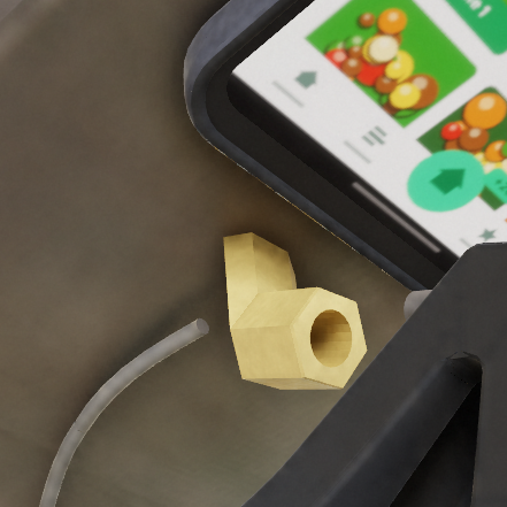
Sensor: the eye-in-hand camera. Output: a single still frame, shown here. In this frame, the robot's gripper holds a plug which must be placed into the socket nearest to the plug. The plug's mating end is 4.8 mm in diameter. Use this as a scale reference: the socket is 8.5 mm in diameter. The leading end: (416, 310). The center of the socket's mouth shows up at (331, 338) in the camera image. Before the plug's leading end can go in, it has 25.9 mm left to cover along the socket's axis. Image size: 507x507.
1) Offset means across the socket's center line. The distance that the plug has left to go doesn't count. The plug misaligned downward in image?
No
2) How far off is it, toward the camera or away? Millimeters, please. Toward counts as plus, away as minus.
+10.3 mm
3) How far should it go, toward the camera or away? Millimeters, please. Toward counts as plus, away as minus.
-10.3 mm
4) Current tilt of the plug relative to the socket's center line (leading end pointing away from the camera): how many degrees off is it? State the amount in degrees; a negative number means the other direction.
0
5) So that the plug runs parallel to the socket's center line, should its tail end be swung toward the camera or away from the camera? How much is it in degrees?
0°
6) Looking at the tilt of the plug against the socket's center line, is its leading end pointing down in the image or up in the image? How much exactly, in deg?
0°
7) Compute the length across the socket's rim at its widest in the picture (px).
58
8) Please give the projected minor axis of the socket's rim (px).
42
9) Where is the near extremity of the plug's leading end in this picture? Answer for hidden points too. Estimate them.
(403, 311)
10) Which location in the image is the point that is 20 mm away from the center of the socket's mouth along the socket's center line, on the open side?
(435, 332)
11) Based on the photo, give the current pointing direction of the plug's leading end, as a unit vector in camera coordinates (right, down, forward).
[-0.77, 0.07, 0.63]
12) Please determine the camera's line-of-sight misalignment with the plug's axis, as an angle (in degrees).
49
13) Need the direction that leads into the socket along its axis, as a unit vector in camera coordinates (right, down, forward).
[-0.77, 0.07, 0.64]
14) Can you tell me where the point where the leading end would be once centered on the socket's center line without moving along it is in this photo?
(470, 331)
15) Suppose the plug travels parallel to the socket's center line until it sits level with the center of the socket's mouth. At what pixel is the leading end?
(276, 320)
